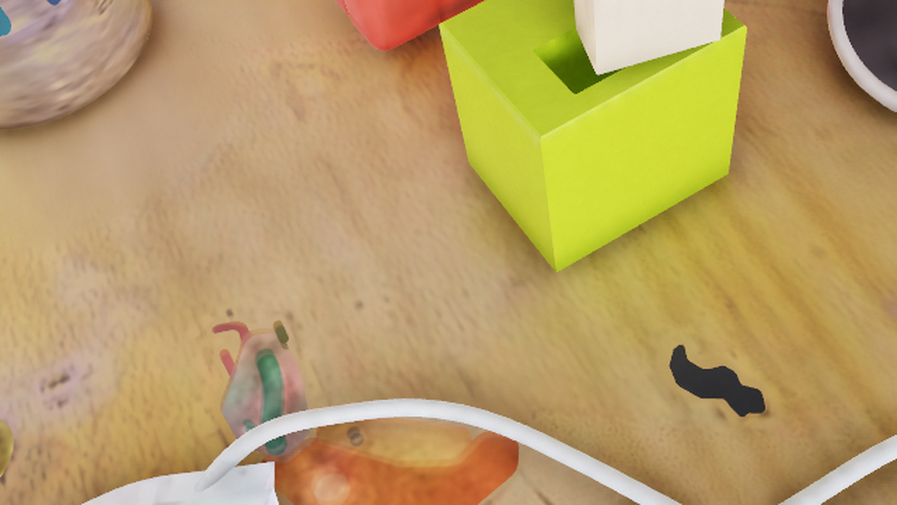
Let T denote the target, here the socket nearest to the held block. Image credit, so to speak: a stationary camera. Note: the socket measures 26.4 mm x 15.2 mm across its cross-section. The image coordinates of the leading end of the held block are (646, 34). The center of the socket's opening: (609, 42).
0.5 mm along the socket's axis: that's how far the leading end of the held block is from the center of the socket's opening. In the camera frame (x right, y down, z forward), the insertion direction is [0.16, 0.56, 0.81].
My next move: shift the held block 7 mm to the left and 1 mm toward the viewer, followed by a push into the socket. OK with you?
No. Roll the held block 17° anticlockwise, as seen from its rear end. Then make that move, and guide it straight in.
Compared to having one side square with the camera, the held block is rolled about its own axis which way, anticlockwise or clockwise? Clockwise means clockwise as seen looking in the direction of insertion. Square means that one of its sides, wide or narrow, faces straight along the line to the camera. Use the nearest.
anticlockwise
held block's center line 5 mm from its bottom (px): (647, 15)
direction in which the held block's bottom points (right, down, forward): [0.16, 0.54, 0.83]
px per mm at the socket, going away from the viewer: 3.6
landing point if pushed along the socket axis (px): (646, 36)
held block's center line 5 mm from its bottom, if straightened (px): (647, 15)
